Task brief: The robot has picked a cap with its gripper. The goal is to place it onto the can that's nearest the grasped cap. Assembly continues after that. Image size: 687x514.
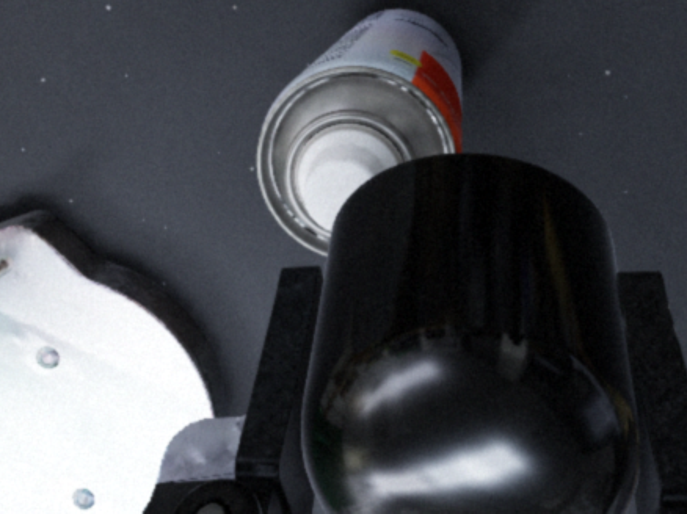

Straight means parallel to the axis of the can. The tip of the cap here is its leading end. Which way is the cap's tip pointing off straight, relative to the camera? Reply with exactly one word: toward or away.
toward
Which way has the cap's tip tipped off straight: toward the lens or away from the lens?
Toward the lens, by 26.0°.
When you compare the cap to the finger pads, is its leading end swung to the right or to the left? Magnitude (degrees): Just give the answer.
Right, 0.6°
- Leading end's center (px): (469,256)
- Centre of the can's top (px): (341,197)
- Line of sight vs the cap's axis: 49.1°
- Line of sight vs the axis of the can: 20.7°
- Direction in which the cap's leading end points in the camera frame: [0.10, -0.58, 0.81]
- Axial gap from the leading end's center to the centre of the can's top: 22.6 mm
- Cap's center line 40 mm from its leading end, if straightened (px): (472,371)
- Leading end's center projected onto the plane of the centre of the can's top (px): (467,215)
